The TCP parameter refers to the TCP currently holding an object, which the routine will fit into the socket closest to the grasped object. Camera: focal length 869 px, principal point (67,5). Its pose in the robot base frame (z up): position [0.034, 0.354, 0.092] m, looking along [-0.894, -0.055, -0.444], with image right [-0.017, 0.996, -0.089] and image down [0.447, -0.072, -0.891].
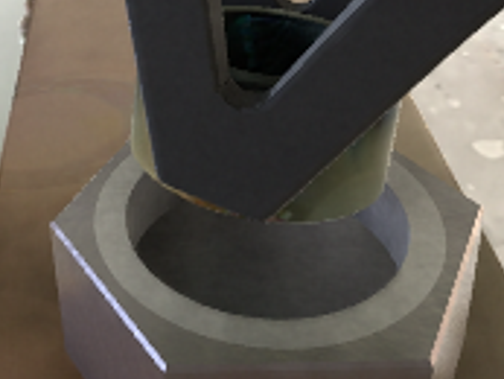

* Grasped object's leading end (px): (253,159)
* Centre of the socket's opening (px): (262,213)
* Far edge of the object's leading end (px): (252,109)
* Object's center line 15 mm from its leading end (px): (268,61)
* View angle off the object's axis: 64 degrees
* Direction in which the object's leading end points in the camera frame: [-0.07, 0.95, 0.31]
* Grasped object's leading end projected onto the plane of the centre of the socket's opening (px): (253,183)
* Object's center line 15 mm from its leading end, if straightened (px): (254,68)
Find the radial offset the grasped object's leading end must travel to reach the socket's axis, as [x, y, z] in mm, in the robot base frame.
[6.5, 0.1, 0.0]
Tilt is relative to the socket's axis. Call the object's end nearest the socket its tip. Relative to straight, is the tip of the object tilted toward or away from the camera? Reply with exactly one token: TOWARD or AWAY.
TOWARD
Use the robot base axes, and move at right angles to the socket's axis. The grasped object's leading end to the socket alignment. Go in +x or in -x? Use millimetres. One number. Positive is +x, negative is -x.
6.5
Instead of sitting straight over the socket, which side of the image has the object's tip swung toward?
Left
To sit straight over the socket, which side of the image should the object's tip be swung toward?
Right
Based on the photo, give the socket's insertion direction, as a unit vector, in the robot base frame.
[0.00, 0.00, -1.00]
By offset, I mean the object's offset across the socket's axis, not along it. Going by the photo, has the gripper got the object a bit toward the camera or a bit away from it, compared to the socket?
A bit away from the camera, 6.4 mm.
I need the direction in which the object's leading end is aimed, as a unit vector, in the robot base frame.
[0.15, -0.15, -0.98]
